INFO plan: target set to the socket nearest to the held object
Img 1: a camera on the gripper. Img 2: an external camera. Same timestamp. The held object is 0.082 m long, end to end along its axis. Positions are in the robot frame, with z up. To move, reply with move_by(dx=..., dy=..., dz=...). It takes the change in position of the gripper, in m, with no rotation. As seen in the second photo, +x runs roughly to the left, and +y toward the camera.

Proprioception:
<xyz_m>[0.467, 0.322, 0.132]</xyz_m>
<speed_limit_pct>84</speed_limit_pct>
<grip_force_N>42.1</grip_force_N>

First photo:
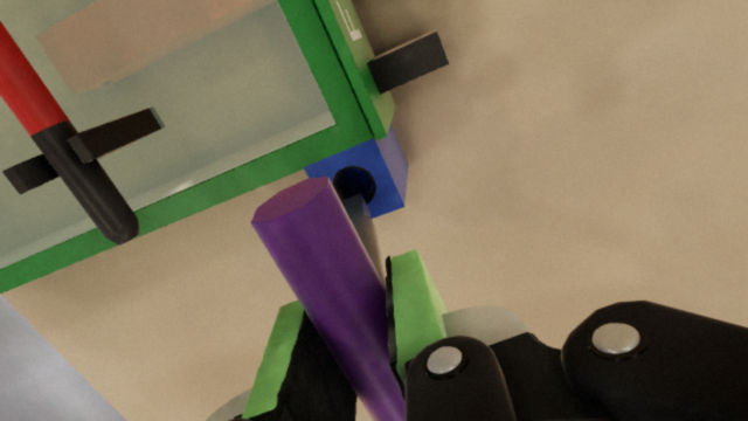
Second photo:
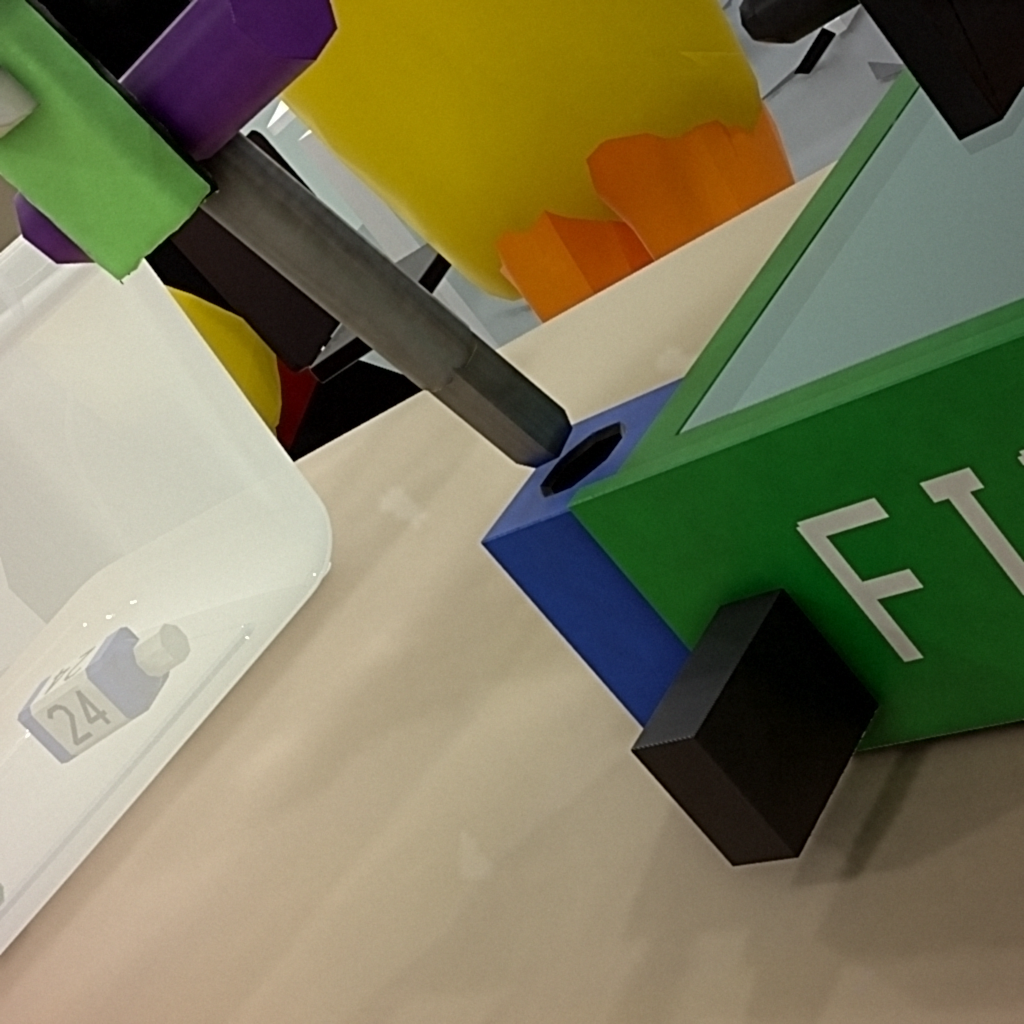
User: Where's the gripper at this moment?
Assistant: [0.467, 0.322, 0.132]
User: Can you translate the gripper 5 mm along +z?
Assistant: move_by(dx=0.000, dy=0.000, dz=0.005)
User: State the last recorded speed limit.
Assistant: 84%
